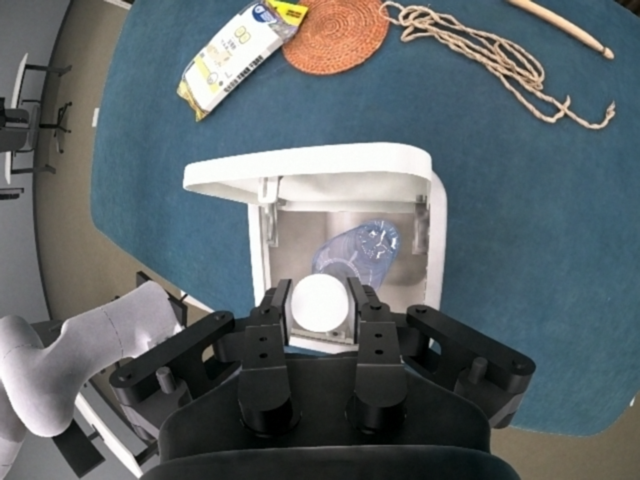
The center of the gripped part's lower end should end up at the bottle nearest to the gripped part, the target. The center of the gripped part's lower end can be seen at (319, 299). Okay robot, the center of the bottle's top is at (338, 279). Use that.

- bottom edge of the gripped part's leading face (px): (319, 324)
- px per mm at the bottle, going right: 1.4
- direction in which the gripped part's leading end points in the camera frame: [-0.01, -0.21, 0.98]
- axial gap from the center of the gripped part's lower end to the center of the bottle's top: 35.3 mm
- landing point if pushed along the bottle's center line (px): (338, 280)
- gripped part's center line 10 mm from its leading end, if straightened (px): (312, 306)

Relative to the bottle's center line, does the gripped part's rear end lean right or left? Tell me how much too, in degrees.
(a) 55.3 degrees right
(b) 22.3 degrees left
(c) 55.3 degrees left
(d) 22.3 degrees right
d

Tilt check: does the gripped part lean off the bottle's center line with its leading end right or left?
left

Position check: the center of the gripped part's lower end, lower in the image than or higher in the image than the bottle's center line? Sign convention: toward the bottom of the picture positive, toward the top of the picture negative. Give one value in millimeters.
0.5

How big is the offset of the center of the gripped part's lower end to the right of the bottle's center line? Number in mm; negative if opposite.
0.5
